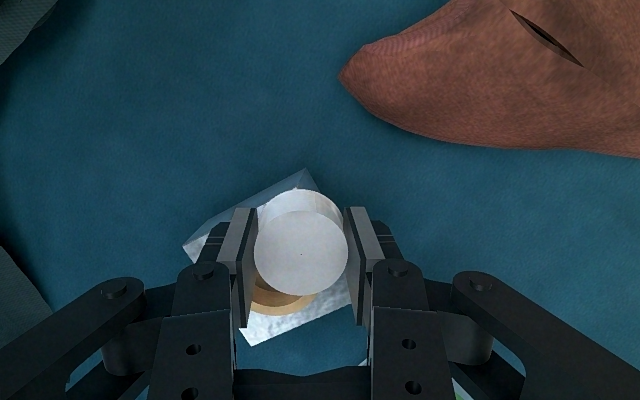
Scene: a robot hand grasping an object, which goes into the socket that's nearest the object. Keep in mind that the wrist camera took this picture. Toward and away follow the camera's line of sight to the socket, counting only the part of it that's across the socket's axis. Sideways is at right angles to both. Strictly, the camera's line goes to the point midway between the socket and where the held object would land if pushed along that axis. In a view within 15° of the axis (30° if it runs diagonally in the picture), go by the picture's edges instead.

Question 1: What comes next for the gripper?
Swing the object's rear end 7° left, pivoting on its leading end. Move the object 6 mm left and 20 mm away from the camera. Then guide it straight in.
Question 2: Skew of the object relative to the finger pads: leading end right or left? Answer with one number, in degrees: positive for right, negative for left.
1
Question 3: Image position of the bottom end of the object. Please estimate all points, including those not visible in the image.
(301, 232)
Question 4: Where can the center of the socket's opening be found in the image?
(270, 268)
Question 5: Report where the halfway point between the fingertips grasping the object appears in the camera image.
(301, 240)
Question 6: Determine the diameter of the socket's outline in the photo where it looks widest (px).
86 px
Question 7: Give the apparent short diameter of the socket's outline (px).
76 px
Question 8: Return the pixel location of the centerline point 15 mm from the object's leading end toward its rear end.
(301, 249)
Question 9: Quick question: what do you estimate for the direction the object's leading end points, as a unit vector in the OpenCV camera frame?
[-0.04, -0.31, 0.95]
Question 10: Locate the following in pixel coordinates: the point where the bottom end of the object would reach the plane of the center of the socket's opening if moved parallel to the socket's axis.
(302, 229)
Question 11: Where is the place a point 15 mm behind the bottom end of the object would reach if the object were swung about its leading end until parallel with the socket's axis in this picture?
(295, 249)
